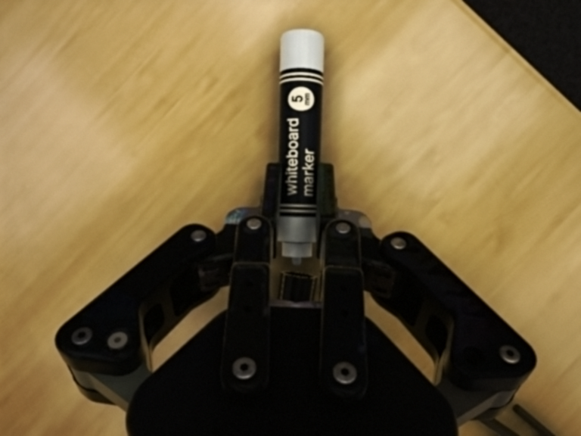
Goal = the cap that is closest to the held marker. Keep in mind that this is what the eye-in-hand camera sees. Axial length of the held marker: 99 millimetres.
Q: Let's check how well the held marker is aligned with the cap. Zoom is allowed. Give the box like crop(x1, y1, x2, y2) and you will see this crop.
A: crop(190, 180, 350, 340)
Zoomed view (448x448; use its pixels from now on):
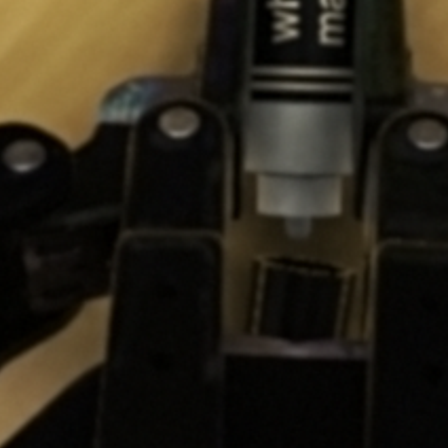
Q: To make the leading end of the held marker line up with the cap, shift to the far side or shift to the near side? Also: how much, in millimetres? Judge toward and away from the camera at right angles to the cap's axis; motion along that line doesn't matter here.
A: Hard to tell from this view: somewhere between 2.0 mm to the near side and 9.0 mm to the far side. I'd look again from closer, or from another side.
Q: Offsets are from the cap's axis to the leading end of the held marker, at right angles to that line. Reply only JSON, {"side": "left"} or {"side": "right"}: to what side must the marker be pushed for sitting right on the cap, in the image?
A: {"side": "right"}
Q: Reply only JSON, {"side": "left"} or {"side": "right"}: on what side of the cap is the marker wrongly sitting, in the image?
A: {"side": "left"}
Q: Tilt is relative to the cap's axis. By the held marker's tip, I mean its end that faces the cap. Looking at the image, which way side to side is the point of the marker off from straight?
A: Right
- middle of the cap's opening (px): (304, 264)
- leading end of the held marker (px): (298, 239)
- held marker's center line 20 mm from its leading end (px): (301, 110)
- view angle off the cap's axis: 82.7 deg
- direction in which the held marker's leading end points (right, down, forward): [-0.03, 1.00, 0.01]
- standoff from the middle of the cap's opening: 3.9 mm
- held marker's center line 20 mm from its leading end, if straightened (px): (316, 111)
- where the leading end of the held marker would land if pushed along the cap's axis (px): (294, 264)
